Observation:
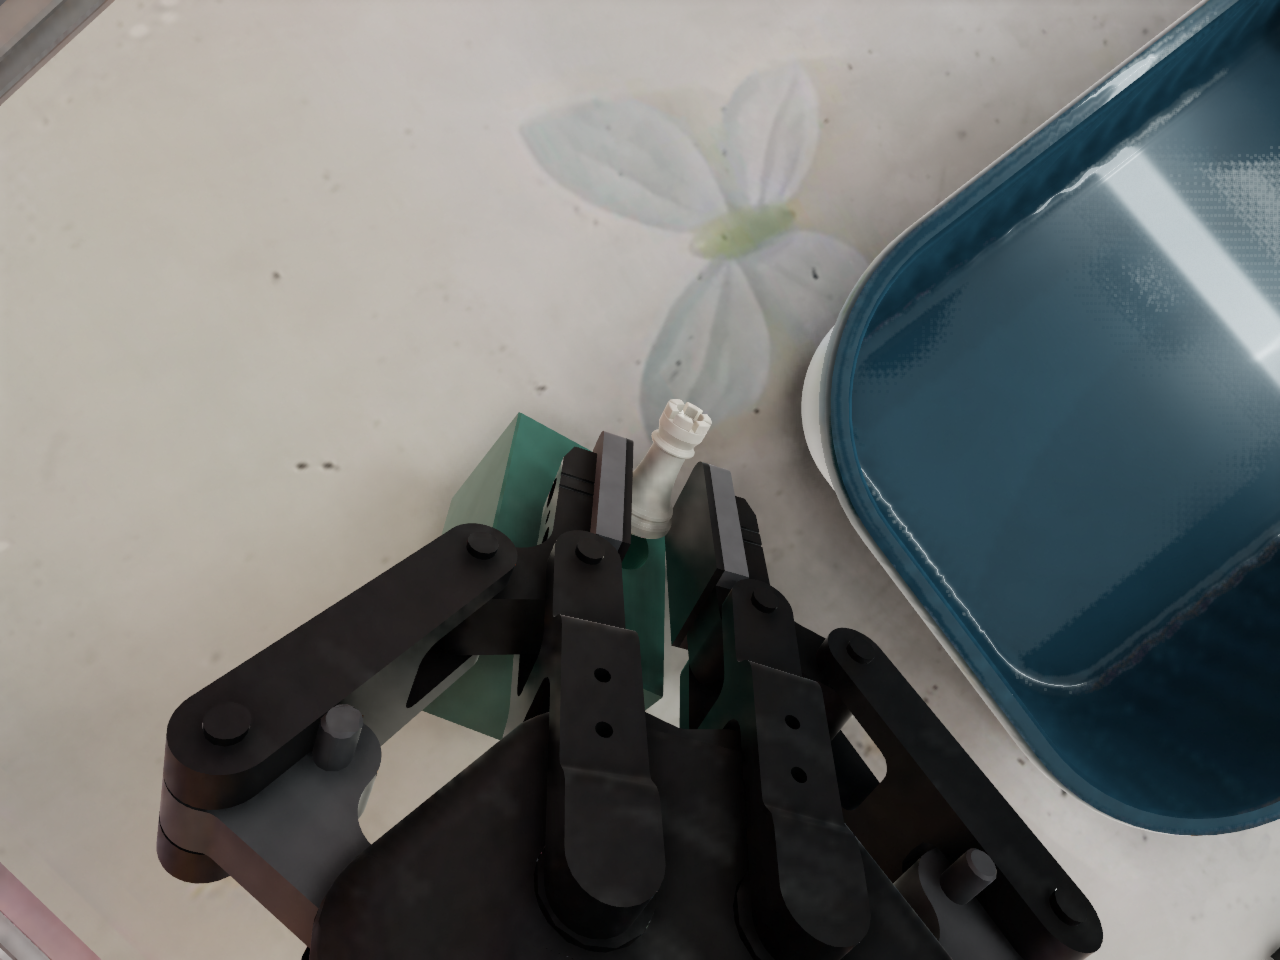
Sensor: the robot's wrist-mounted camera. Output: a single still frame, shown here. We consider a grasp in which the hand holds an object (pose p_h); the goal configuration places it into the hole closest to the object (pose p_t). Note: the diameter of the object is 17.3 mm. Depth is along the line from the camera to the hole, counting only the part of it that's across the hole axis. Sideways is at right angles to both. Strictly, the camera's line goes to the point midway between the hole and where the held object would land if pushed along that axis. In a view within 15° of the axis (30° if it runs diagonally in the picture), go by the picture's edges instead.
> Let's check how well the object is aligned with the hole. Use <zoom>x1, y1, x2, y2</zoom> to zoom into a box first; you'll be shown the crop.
<zoom>500, 380, 740, 620</zoom>
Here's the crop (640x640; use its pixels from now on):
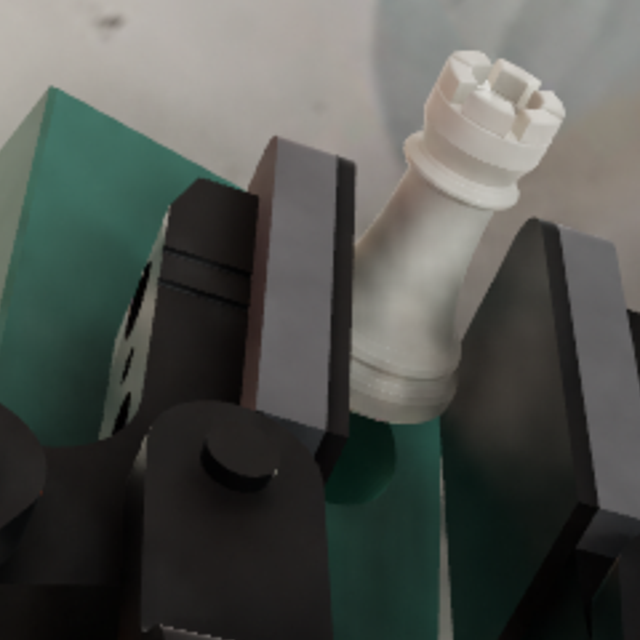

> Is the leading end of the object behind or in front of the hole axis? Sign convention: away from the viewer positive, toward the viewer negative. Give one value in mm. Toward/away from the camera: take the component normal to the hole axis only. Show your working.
Leading end at (355,364), hole at (310,415)
Gap along the axis ≈ 9.6 mm
Pushed straight in, it lands at (293,425)
Its miss has a component of 19.2 px toward the viewer
Scale that way ≈ 7.02 px/mm
Offset = 19.2 / 7.02 = 2.7 mm
Answer: -2.7

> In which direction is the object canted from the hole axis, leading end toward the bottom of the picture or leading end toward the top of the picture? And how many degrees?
down, 14°
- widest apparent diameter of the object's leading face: 202 px
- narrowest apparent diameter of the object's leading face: 95 px
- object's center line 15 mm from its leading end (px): (432,223)
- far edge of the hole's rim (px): (354,371)
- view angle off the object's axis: 62°
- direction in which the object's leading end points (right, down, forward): [-0.43, 0.79, 0.44]
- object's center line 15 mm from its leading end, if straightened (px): (460,259)
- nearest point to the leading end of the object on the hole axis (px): (372,354)
